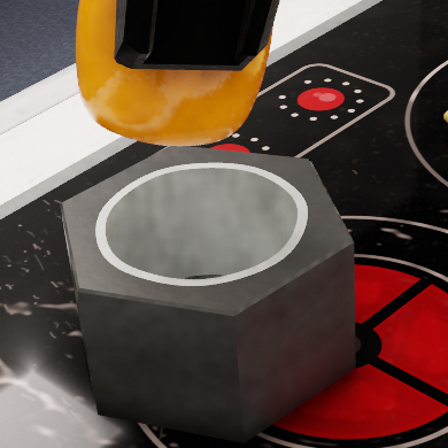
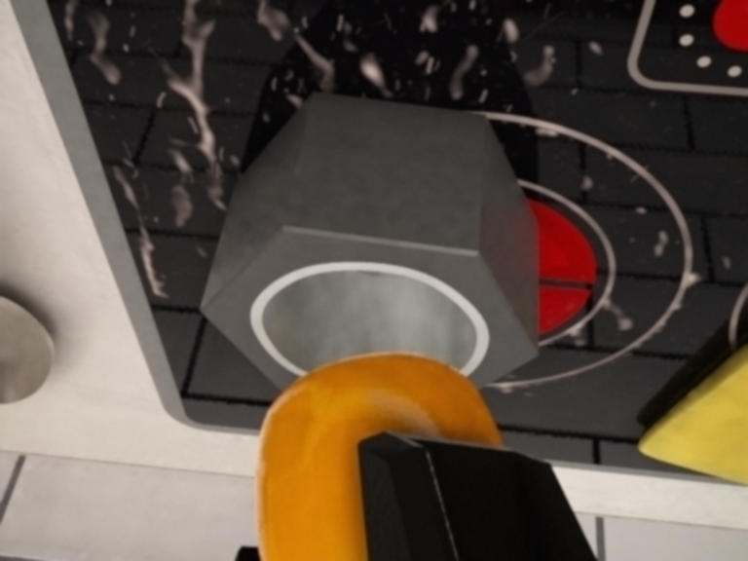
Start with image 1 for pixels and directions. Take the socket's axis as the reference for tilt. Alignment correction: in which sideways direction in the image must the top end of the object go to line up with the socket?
Left
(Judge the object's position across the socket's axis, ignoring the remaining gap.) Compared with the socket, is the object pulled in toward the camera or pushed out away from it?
Pushed out
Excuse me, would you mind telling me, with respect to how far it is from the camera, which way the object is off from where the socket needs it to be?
Too far from the camera
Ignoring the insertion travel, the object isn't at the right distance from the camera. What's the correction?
Bring it closer to the camera.
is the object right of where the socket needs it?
no
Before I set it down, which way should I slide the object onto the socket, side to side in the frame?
Right
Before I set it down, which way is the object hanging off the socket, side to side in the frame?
Left
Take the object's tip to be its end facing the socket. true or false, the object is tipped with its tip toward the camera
true
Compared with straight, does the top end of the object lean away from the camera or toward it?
away
